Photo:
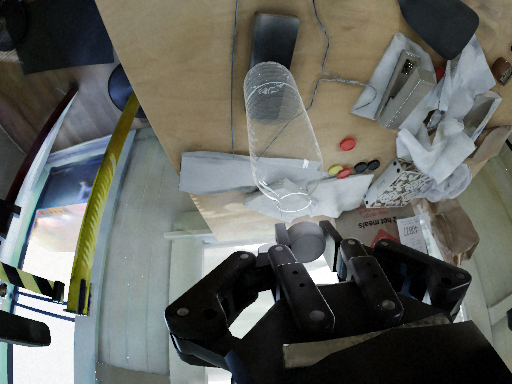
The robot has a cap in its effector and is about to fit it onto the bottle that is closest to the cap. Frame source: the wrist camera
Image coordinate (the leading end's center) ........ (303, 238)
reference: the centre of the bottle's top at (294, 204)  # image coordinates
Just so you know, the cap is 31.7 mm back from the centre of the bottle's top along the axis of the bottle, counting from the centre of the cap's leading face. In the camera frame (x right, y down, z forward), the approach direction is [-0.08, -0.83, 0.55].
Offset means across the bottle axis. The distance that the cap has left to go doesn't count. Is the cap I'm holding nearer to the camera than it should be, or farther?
It's nearer than it should be.
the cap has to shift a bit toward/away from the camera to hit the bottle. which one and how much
away, 7 mm
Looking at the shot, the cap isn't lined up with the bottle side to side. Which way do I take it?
Left
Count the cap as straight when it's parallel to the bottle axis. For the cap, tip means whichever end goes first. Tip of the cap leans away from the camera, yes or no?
Yes
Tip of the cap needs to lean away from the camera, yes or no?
No
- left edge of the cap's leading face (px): (283, 242)
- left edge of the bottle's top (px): (277, 207)
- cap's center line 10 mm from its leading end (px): (305, 247)
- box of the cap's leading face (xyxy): [283, 221, 323, 253]
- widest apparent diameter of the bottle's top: 35 px
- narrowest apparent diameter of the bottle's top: 17 px
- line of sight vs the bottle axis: 61°
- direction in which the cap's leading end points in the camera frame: [-0.01, -0.45, 0.89]
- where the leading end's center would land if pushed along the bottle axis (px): (295, 199)
